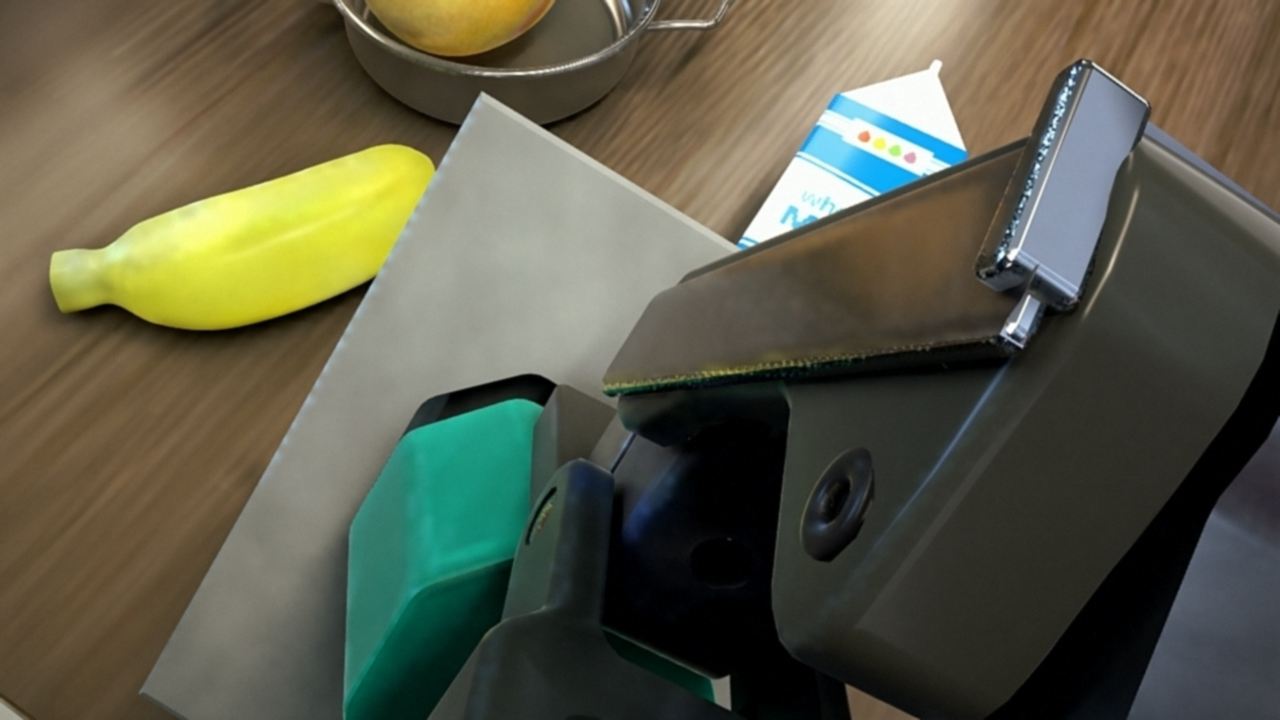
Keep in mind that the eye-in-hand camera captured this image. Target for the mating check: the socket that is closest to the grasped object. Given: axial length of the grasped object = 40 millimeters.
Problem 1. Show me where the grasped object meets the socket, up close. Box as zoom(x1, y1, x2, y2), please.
zoom(190, 130, 780, 720)
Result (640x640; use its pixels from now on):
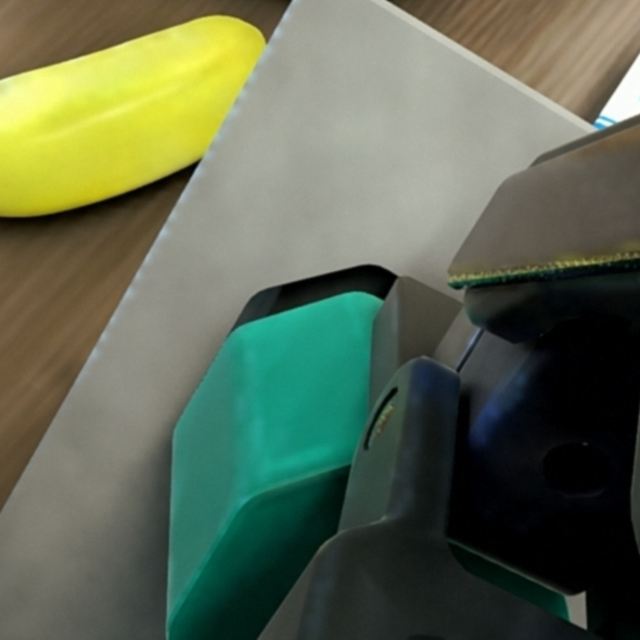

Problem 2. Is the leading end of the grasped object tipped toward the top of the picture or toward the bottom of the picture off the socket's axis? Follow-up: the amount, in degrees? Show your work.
Leading end at (335, 440)
10 mm back along its center line: (345, 481)
If it were straight, that would be at (320, 462)
The difference has a component of 20.4 px toward the bottom of the picture
At about 8.38 px/mm, that's 20.4 / 8.38 = 2.4 mm
Its tail end leans asin(2.4 / 10) = 14° that way, so its leading end points toward the top of the picture
=> 14° up

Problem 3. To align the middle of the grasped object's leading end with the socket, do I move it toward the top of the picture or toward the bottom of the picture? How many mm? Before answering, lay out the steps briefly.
Leading end at (335, 440), socket at (350, 426)
Gap along the axis ≈ 7.4 mm
Pushed straight in, it lands at (346, 425)
Its miss has a component of 0.8 px toward the top of the picture
Scale that way ≈ 7.55 px/mm
Offset = 0.8 / 7.55 = 0.1 mm
=> 0.1 mm down

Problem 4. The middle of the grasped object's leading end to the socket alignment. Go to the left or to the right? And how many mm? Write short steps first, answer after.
Leading end at (335, 440), socket at (350, 426)
Gap along the axis ≈ 7.4 mm
Pushed straight in, it lands at (346, 425)
Its miss has a component of 4.6 px to the left
Scale that way ≈ 7.64 px/mm
Offset = 4.6 / 7.64 = 0.6 mm
=> 0.6 mm right

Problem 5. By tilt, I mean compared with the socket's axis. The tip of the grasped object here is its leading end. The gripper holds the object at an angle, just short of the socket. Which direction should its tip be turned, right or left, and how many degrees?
Right, 16 degrees

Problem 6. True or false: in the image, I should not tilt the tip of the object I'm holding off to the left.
True
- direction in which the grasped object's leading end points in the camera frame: [-0.22, -0.34, 0.92]
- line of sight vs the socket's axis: 17°
